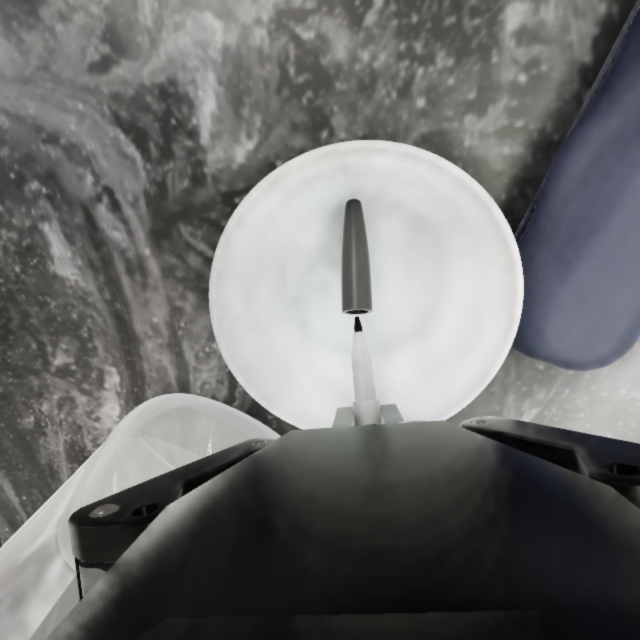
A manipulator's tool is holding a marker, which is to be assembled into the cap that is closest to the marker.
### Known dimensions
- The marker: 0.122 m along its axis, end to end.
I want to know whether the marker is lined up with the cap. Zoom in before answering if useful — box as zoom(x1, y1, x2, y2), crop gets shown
zoom(300, 280, 400, 380)
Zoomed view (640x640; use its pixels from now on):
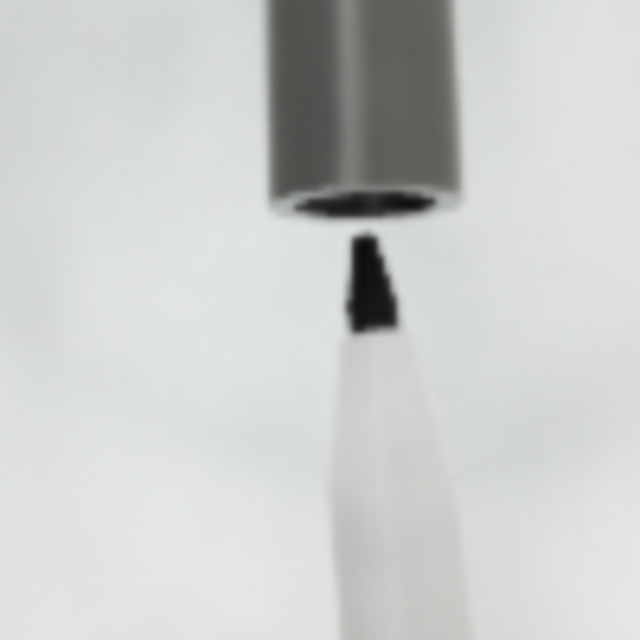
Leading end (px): (363, 230)
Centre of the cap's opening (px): (366, 204)
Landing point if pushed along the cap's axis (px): (363, 205)
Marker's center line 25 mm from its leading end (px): (405, 613)
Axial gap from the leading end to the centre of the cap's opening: 2 mm
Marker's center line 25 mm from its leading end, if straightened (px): (377, 615)
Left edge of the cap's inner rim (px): (294, 207)
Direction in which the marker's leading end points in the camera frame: [-0.09, -0.98, 0.18]

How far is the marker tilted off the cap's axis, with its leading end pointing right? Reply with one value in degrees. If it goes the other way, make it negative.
-4
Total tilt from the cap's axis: 4 degrees
